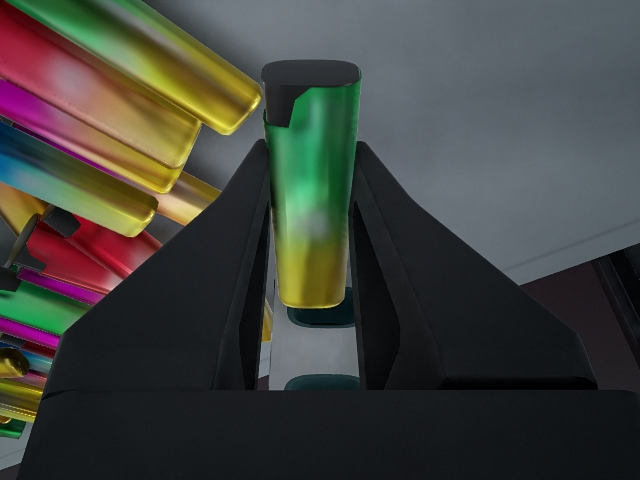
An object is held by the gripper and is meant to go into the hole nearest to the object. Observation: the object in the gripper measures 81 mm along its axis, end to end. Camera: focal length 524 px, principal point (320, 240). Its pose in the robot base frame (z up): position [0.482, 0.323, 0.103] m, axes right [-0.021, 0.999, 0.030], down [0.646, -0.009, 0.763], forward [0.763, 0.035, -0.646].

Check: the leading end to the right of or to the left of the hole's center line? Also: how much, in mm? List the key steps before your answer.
Leading end at (311, 297), hole at (327, 306)
Gap along the axis ≈ 14.7 mm
Pushed straight in, it lands at (311, 313)
Its miss has a component of 15.8 px to the left
Scale that way ≈ 2.88 px/mm
Offset = 15.8 / 2.88 = 5.5 mm
Answer: Left, 5.5 mm

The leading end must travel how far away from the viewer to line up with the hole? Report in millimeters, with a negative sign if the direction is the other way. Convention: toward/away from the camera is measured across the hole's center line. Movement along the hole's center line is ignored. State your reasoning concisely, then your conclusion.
Leading end at (311, 297), hole at (327, 306)
Gap along the axis ≈ 14.7 mm
Pushed straight in, it lands at (311, 313)
Its miss has a component of 7.8 px toward the viewer
Scale that way ≈ 2.71 px/mm
Offset = 7.8 / 2.71 = 2.9 mm
Answer: 2.9

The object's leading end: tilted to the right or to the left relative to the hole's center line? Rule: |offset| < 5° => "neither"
neither

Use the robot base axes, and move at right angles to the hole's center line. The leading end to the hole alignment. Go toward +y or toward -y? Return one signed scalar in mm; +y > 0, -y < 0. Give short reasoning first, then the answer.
Move to the right ≈ 5.5 mm, along [0.02, 1.00, 0.09]
Move away from the viewer ≈ 2.9 mm, along [-0.20, 0.09, -0.98]
y: 5.5 × 1.0 + 2.9 × 0.09 = 5.8 mm
Answer: 5.8

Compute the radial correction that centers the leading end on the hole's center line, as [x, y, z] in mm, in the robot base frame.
[-0.5, 5.7, -2.3]

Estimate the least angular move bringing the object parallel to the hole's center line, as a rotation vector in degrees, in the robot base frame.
[0, 12, -1]

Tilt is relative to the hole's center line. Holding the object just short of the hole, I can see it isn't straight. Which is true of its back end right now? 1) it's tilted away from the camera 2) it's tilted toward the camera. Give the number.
1

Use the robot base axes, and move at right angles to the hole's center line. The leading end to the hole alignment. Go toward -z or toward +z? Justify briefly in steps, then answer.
Move to the right ≈ 5.5 mm, along [0.02, 1.00, 0.09]
Move away from the viewer ≈ 2.9 mm, along [-0.20, 0.09, -0.98]
z: 5.5 × 0.09 + 2.9 × -0.98 = -2.3 mm
Answer: -z

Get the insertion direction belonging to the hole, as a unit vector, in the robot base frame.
[0.98, 0.00, -0.20]
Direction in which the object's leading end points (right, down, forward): [-0.01, 0.66, 0.75]
